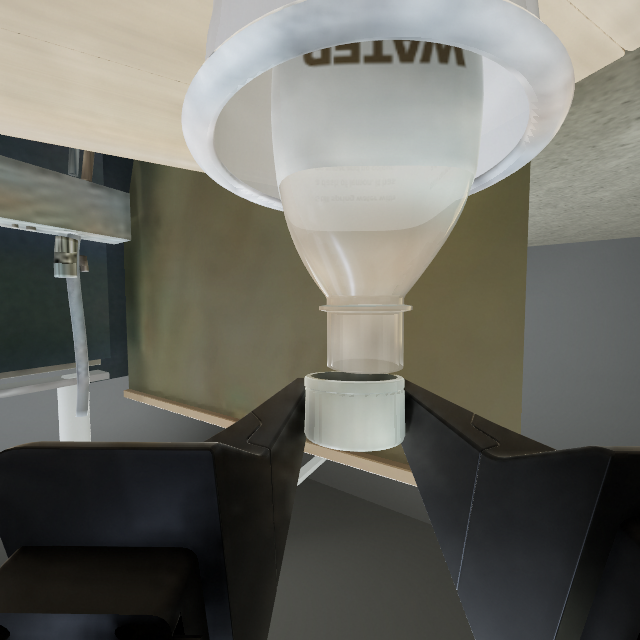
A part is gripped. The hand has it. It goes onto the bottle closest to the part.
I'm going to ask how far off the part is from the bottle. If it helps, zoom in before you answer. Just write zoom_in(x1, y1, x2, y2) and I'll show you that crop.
zoom_in(280, 300, 450, 470)
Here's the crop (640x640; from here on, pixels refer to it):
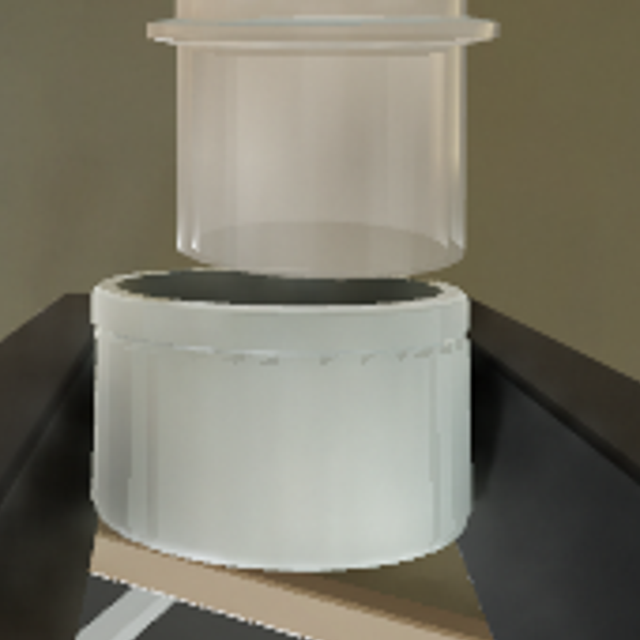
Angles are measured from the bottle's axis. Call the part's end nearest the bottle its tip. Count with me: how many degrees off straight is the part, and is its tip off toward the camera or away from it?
8 degrees, away from the camera.
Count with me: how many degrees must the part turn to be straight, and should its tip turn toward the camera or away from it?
8 degrees, toward the camera.
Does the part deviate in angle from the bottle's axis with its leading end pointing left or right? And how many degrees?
left, 1°
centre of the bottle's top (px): (318, 245)
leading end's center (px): (276, 285)
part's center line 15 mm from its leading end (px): (277, 459)
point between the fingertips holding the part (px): (244, 345)
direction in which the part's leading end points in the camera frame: [0.01, -1.00, 0.08]
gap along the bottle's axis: 3.5 mm
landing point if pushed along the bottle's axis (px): (276, 245)
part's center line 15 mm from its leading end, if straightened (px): (275, 452)
